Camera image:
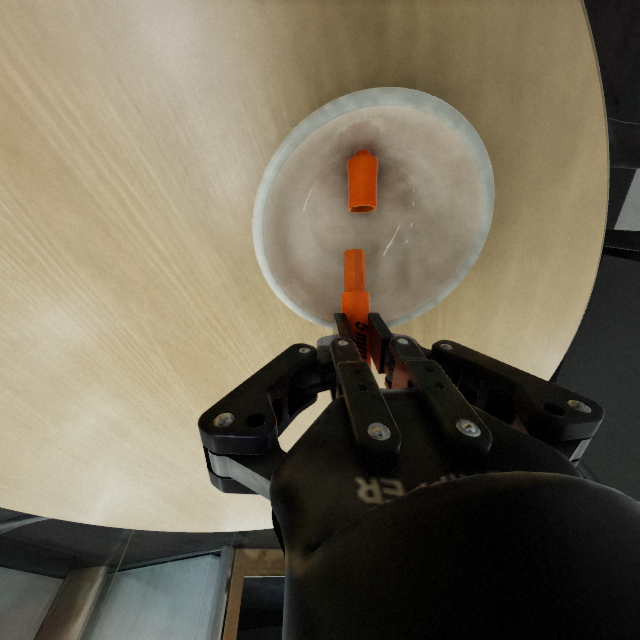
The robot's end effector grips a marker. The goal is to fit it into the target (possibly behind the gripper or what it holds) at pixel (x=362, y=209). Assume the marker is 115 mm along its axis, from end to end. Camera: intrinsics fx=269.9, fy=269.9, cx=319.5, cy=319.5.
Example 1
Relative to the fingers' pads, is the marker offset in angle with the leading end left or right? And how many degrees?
0°
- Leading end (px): (353, 252)
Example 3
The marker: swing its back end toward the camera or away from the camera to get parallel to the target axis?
Away
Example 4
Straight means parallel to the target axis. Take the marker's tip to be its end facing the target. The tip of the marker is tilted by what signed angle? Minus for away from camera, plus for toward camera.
-11°
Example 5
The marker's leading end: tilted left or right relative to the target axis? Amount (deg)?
Left, 1°
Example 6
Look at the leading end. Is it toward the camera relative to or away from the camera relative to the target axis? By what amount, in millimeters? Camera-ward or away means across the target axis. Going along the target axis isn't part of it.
Can't tell exactly from this view: probably between 0.0 mm and 10.0 mm away. I'd look again from closer, or from another side.
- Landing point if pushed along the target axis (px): (353, 210)
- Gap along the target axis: 25.7 mm
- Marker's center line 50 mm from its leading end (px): (355, 329)
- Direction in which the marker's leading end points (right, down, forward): [-0.01, -1.00, 0.07]
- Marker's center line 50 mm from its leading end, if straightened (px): (354, 328)
